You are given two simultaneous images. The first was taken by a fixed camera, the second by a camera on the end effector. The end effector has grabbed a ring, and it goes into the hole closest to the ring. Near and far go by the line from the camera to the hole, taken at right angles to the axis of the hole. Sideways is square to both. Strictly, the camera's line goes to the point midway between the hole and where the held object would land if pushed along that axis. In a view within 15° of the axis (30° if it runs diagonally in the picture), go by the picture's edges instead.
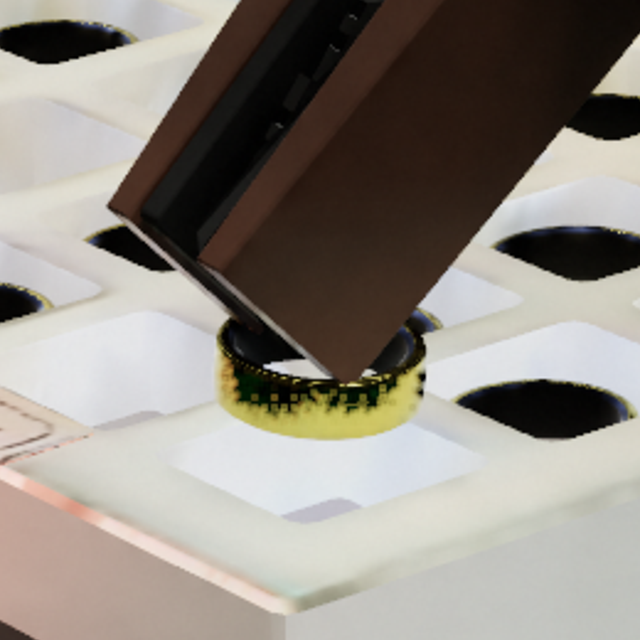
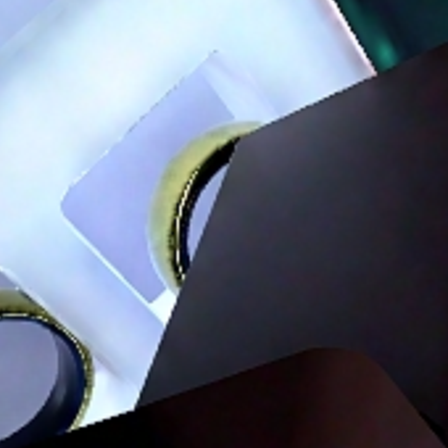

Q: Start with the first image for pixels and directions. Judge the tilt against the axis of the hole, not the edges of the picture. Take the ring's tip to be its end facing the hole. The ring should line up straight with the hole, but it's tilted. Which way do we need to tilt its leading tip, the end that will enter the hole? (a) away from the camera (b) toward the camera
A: b

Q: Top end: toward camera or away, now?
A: toward

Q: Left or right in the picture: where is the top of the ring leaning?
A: Right

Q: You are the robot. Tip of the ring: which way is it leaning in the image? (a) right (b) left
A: b
